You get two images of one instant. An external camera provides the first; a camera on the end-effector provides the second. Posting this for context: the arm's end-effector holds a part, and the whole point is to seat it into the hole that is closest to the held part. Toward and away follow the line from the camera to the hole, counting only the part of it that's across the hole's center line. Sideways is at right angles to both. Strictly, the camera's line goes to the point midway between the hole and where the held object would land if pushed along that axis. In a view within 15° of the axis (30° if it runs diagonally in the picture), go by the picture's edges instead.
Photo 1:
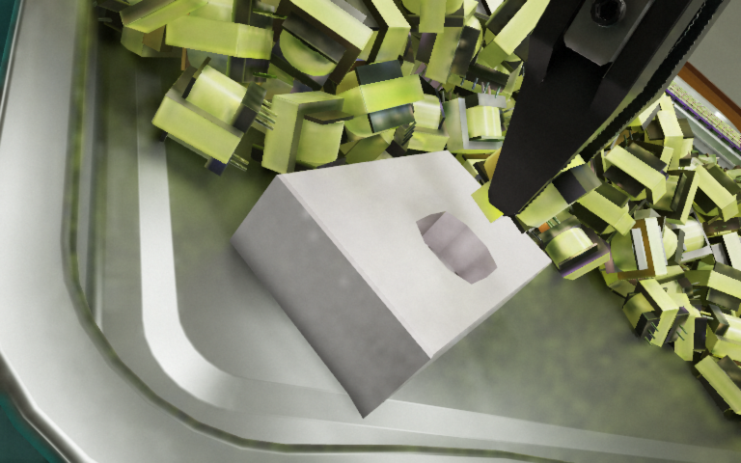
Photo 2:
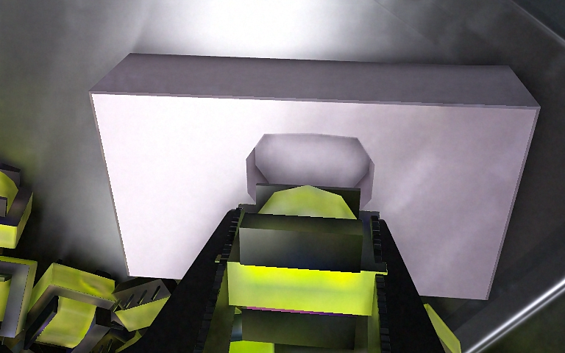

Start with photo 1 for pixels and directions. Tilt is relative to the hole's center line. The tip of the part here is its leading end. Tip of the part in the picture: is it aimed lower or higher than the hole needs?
higher
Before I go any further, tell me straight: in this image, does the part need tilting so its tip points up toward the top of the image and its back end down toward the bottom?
No
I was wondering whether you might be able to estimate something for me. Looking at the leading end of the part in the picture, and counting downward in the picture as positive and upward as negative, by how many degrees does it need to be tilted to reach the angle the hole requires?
+8.1°
